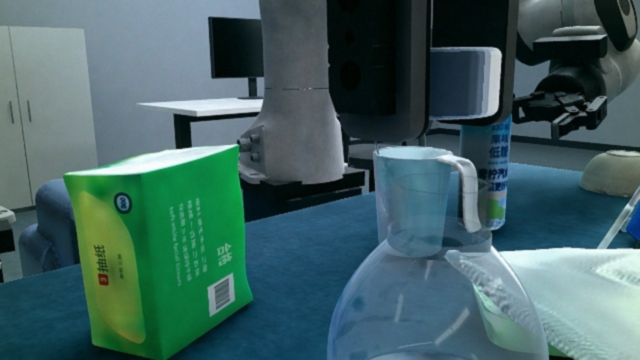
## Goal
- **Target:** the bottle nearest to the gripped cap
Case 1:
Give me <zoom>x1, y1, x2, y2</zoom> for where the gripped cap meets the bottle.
<zoom>330, 0, 580, 250</zoom>
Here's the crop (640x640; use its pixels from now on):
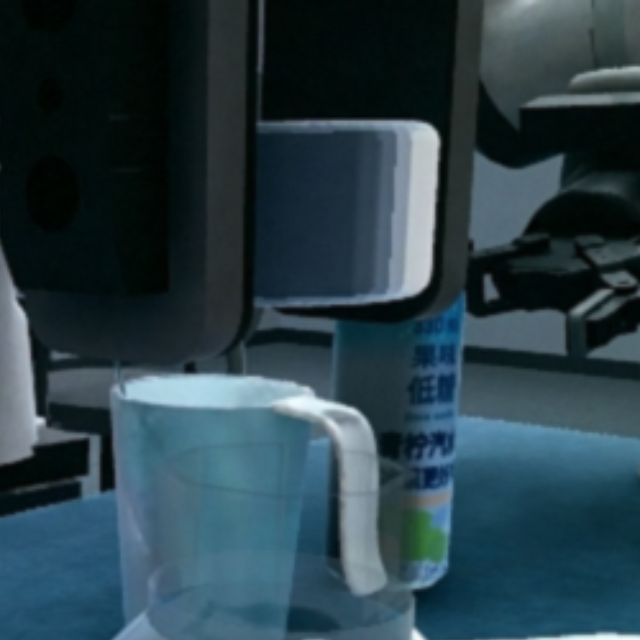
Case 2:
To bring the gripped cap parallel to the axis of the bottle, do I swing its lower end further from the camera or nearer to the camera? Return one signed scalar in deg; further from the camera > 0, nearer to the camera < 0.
0
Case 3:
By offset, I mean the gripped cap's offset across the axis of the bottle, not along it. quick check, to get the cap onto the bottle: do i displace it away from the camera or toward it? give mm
toward the camera, 4.7 mm
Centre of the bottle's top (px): (283, 467)
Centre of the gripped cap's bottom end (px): (267, 291)
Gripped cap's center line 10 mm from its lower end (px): (271, 188)
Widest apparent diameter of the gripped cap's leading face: 315 px
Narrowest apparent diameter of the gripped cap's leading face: 31 px
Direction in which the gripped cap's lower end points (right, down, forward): [0.01, 0.98, 0.22]
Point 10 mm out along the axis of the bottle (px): (287, 366)
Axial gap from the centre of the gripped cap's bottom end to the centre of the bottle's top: 16.8 mm
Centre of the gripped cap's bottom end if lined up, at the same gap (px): (290, 295)
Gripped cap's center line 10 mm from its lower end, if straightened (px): (271, 188)
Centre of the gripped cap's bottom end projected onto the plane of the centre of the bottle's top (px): (261, 456)
